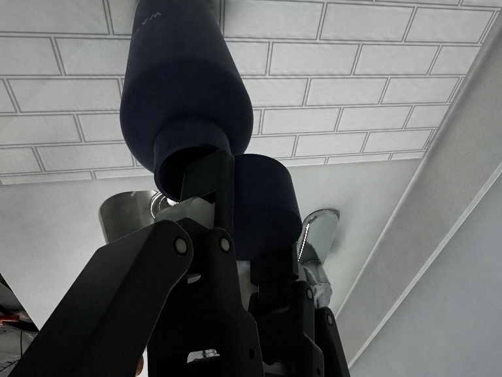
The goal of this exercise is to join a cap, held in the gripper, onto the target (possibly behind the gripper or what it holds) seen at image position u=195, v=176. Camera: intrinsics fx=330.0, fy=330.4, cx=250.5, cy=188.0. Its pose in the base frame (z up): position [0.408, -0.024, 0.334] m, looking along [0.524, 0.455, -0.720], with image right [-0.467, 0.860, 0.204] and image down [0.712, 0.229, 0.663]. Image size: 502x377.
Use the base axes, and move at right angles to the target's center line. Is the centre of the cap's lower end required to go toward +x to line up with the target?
Yes
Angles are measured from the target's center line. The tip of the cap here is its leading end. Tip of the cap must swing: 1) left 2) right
1
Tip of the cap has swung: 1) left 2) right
2
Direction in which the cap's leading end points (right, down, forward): [-0.10, -0.76, 0.64]
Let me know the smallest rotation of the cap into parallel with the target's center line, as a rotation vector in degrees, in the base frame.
[-2, -9, 0]
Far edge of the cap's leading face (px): [249, 213]
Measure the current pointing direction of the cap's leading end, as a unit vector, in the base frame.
[-0.16, 0.03, -0.99]
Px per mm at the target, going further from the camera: 1.7
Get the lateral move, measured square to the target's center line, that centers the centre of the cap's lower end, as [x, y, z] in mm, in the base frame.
[7.3, -20.1, 0.0]
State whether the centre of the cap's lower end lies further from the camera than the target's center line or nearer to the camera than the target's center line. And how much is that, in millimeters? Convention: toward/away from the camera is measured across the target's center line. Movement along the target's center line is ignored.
Further, 5 mm
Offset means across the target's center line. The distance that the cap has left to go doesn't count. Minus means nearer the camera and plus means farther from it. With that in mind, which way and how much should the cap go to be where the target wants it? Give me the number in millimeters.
-5 mm
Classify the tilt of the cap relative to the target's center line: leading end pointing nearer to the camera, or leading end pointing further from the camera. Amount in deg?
Nearer, 6.9°
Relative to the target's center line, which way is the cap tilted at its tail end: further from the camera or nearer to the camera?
Further
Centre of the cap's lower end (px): [245, 186]
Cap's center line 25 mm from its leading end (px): [250, 233]
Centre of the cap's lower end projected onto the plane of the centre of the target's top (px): [241, 175]
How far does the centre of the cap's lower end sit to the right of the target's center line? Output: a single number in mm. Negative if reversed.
21
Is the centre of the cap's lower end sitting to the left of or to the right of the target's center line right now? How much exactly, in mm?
Right, 21 mm
